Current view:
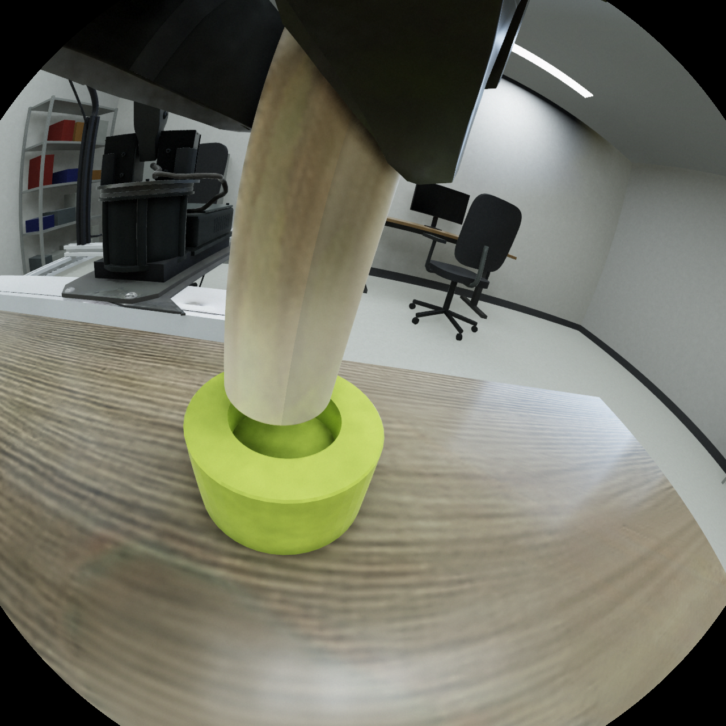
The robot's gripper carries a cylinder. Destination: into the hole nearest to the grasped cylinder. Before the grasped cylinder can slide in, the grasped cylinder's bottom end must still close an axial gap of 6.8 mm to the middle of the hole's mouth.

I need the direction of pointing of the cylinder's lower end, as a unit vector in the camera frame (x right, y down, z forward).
[-0.28, 0.78, 0.56]
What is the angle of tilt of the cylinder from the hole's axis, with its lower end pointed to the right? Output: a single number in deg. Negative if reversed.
-3
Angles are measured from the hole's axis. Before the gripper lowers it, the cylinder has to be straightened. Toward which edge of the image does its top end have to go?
Left
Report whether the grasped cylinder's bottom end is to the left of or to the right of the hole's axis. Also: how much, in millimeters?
Left, 2 mm
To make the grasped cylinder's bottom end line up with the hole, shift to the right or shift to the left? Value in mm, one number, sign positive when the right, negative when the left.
2
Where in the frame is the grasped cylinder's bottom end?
(278, 385)
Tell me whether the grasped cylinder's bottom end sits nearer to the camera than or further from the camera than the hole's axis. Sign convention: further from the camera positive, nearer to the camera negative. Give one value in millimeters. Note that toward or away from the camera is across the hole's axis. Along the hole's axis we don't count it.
4
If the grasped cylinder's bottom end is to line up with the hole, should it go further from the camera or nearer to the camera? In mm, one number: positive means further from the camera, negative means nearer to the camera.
-4
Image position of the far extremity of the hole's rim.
(286, 380)
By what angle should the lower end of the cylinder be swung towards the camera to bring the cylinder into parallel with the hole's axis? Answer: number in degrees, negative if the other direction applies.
6
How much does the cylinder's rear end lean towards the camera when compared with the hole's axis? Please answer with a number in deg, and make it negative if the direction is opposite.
6
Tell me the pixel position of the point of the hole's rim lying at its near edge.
(283, 458)
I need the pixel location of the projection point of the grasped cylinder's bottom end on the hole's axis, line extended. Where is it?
(286, 394)
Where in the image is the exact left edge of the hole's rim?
(228, 409)
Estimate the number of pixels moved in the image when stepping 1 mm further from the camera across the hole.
2.4
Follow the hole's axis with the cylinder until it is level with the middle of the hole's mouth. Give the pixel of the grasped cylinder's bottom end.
(277, 404)
